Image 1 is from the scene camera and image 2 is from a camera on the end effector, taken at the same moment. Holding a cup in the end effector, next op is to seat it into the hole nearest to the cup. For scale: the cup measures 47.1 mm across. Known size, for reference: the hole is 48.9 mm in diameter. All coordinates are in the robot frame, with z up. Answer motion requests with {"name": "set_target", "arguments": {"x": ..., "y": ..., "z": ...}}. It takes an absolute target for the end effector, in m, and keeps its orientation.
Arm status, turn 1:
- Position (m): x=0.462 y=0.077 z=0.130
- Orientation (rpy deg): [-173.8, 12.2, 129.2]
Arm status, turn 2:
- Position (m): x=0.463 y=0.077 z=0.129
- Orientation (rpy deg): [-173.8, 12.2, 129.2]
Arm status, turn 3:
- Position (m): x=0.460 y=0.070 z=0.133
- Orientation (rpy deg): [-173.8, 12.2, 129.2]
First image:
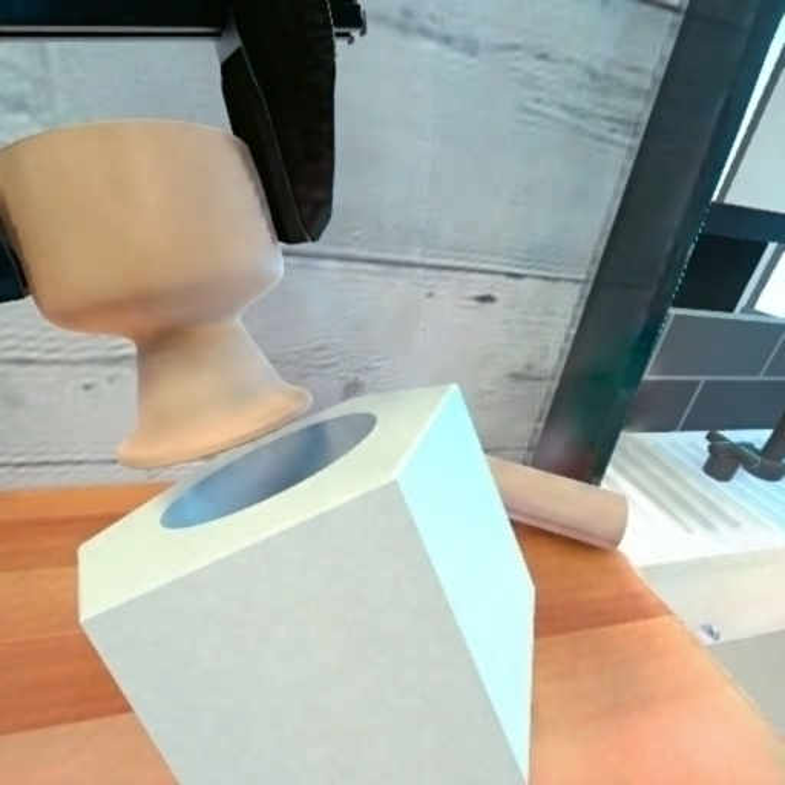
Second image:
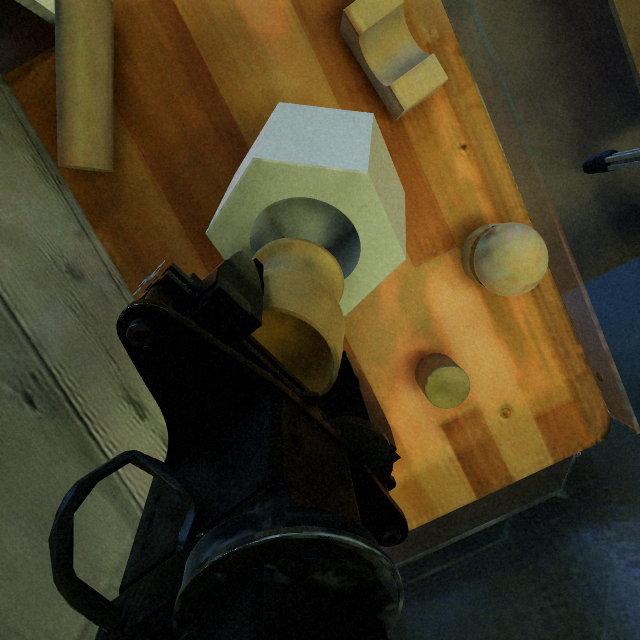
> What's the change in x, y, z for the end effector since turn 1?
x=-0.002 y=-0.007 z=0.003
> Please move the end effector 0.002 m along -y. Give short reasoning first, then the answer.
Now at x=0.460 y=0.070 z=0.133
Move by x=0.000 y=-0.002 z=0.000
x: 0.460 + 0.000 = 0.460
y: 0.070 - 0.002 = 0.068
z: 0.133 + 0.000 = 0.133
So: {"name": "set_target", "arguments": {"x": 0.460, "y": 0.068, "z": 0.133}}
